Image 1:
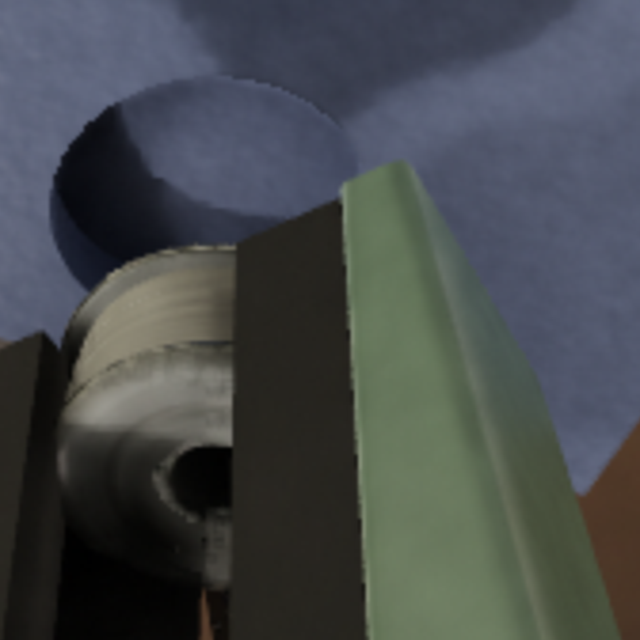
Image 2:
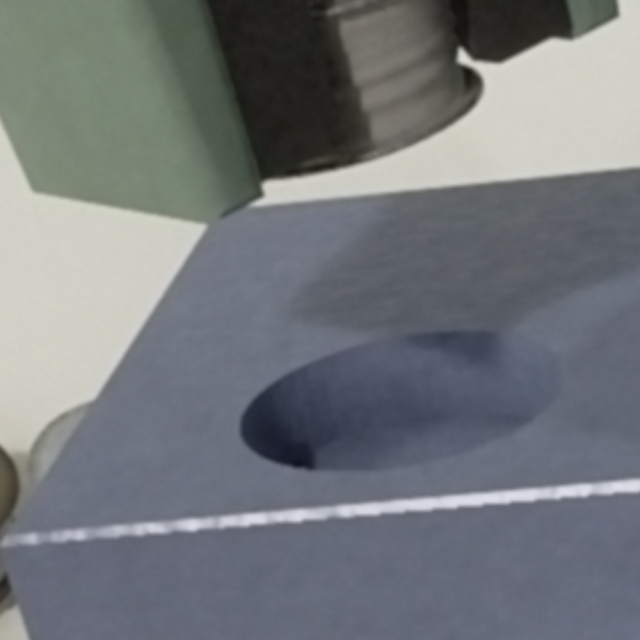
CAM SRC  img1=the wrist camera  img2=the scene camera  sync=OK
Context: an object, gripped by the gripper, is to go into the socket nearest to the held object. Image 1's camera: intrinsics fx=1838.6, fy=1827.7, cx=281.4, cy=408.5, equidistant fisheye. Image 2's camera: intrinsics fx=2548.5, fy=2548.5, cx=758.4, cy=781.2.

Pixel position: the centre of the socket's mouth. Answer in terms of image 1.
[209, 211]
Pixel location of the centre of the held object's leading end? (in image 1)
[218, 364]
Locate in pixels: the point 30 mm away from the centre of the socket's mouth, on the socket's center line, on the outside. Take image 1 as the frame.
[227, 478]
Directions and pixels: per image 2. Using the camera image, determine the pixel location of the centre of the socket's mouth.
[402, 397]
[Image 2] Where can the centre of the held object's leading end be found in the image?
[339, 130]
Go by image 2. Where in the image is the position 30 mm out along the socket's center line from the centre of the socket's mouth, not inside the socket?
[317, 3]
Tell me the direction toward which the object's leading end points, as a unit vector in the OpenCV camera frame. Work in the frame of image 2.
[0.19, 0.82, 0.54]
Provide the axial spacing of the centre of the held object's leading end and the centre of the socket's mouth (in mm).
20.4
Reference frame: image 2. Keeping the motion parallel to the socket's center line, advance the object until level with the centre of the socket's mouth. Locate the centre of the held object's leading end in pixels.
[396, 389]
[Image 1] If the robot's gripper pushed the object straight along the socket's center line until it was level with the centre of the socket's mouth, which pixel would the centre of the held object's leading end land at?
[207, 193]
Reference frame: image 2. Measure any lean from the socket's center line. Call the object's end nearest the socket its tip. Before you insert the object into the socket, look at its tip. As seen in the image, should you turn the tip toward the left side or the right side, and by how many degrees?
The left side, 4.0 degrees
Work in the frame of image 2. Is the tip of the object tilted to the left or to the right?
The tip is tilted to the right.
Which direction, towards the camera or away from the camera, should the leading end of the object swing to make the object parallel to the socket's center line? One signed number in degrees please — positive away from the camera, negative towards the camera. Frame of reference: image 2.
0.0
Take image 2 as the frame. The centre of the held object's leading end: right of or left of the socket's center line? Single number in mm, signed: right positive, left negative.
-0.4
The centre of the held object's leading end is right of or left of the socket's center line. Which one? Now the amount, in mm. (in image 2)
0.4 mm left
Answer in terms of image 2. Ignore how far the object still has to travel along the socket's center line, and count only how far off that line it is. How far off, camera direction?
1.8 mm too far from the camera.
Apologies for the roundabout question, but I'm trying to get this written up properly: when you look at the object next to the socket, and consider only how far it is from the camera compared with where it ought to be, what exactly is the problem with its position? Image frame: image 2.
It's too far from the camera
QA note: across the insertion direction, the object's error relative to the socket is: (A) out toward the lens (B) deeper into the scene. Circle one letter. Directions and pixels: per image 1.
A
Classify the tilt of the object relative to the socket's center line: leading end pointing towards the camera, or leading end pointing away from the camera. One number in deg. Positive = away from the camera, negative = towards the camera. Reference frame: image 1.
0.7
